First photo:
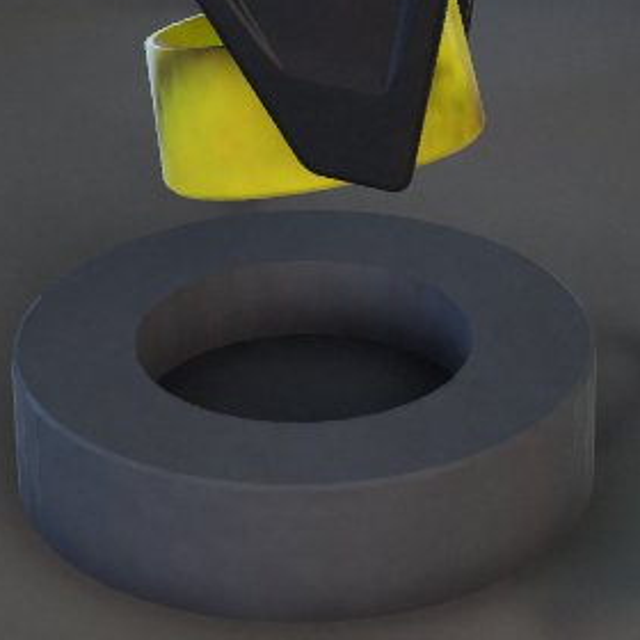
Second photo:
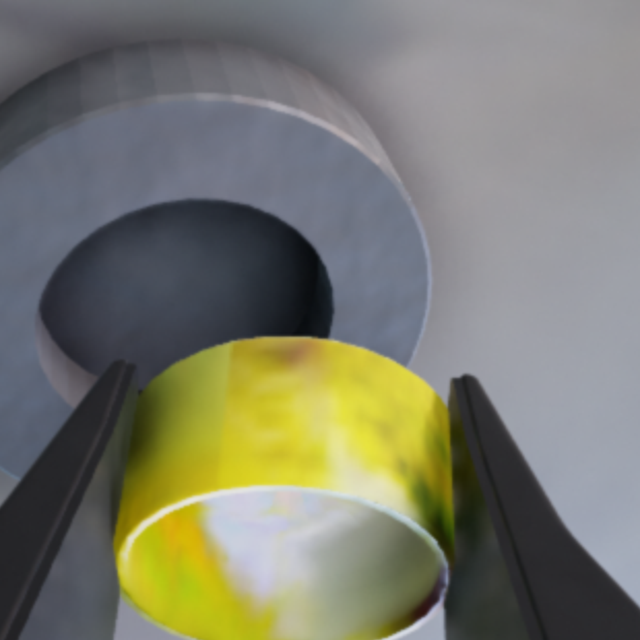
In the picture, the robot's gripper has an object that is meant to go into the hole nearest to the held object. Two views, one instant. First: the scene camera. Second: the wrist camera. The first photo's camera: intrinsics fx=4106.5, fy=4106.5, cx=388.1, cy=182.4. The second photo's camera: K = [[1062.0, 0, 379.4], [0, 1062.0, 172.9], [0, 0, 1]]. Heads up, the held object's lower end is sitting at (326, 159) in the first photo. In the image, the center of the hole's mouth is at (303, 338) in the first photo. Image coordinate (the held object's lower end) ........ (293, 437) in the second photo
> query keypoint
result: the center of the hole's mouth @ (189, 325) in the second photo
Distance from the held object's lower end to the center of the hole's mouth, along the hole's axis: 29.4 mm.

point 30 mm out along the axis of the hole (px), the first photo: (299, 119)
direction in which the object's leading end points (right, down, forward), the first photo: [0.18, 0.96, 0.19]
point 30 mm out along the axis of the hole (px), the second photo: (216, 480)
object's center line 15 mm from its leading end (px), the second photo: (285, 554)
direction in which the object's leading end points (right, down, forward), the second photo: [0.00, -0.65, 0.76]
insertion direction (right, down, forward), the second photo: [-0.26, -0.49, 0.83]
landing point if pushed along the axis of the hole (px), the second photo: (254, 293)
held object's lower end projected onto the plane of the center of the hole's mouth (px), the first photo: (330, 376)
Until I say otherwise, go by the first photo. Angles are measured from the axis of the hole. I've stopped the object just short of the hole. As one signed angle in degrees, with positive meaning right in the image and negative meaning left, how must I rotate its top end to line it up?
9°
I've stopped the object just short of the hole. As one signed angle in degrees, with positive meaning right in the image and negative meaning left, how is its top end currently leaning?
-9°
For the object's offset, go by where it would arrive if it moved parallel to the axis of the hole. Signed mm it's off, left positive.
-3.2 mm
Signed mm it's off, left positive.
-3.2 mm
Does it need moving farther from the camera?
Yes.
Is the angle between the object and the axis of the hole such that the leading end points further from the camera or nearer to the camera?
nearer
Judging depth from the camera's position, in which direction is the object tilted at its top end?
Away from the camera's position
